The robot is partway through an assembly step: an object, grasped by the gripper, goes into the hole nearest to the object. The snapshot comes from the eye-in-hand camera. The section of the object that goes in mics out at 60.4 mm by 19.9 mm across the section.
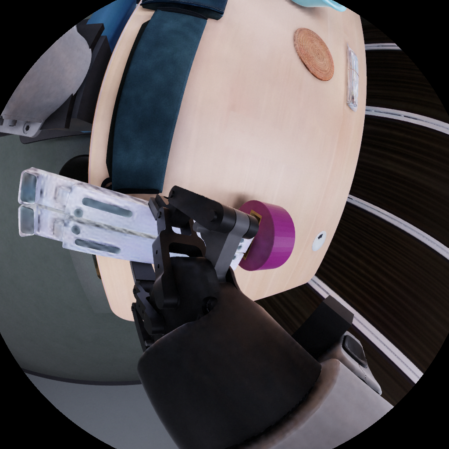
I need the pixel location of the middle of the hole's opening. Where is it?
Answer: (248, 235)

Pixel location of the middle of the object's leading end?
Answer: (240, 250)

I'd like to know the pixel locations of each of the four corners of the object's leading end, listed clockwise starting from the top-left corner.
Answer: (246, 230), (255, 236), (234, 270), (227, 263)

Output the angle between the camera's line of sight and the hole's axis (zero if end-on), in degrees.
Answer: 52

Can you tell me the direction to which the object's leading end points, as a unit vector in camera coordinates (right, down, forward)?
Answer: [0.72, 0.21, 0.66]

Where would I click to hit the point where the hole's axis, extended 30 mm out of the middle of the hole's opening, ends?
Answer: (231, 234)

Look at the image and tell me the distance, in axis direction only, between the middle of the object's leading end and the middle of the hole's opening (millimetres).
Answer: 11.0

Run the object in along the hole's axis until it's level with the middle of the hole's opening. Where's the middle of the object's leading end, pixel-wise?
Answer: (246, 250)

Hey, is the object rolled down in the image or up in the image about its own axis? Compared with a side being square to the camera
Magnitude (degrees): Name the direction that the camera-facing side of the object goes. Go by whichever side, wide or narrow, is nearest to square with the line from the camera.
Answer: 27° down

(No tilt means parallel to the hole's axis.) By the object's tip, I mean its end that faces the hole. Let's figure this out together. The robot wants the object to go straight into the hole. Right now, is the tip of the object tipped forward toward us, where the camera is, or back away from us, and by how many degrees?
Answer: Back away from us, 13 degrees.

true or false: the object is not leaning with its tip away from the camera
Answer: false

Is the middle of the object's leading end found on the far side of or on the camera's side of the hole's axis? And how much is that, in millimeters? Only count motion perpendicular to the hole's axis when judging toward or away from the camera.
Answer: Hard to tell from this view: probably between 3.0 mm to the camera's side and 8.0 mm to the far side. I'd look again from closer, or from another side.

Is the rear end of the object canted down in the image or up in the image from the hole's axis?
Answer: Up

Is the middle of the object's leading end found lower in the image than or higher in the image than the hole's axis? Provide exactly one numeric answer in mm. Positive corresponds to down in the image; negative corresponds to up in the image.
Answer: 23.4

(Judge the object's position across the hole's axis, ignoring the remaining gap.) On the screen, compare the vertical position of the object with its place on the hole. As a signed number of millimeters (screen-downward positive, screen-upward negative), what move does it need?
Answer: -23.4 mm
